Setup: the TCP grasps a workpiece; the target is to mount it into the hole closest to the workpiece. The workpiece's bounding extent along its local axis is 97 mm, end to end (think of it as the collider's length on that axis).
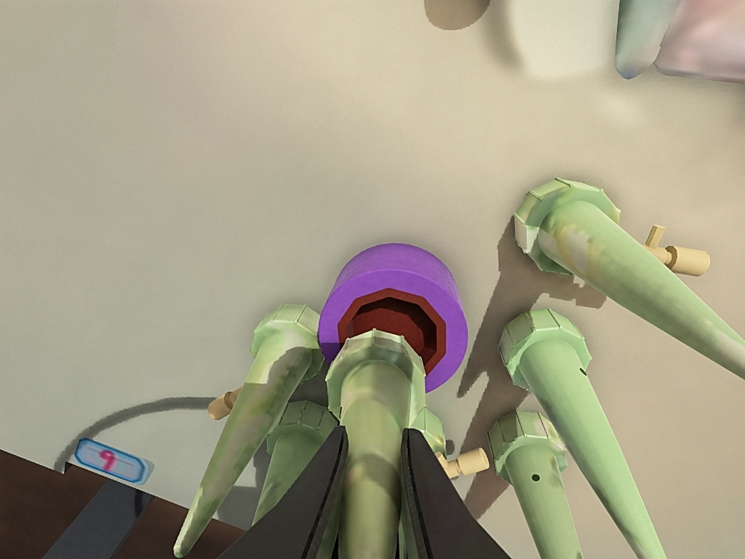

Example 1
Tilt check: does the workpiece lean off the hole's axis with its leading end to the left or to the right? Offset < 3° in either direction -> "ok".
ok
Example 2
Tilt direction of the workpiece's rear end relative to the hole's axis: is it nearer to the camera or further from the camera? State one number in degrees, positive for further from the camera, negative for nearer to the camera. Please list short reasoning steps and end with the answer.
If it were straight, the workpiece would be seen about 36° from end-on
It's seen about 22° from end-on
Its rear end leans 36 - 22 = 14° nearer to the camera, so its leading end points further from the camera
Answer: -14
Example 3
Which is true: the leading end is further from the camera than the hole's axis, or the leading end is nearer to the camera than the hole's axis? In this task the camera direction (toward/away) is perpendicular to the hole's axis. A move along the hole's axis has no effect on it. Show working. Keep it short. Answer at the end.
Leading end at (377, 373), hole at (391, 339)
Gap along the axis ≈ 8.8 mm
Pushed straight in, it lands at (379, 358)
Its miss has a component of 21.1 px further from the camera
Scale that way ≈ 2.37 px/mm
Offset = 21.1 / 2.37 = 8.9 mm
Answer: further
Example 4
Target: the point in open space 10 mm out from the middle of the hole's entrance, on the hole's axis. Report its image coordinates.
(390, 354)
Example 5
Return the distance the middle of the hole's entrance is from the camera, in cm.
14.3 cm
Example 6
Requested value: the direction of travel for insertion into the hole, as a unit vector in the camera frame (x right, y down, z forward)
[0.10, -0.38, 0.92]
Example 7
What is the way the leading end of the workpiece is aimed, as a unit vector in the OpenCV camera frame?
[0.03, -0.16, 0.99]
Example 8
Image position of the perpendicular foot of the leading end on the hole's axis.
(390, 352)
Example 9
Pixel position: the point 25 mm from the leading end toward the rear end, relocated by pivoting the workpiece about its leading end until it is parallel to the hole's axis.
(369, 425)
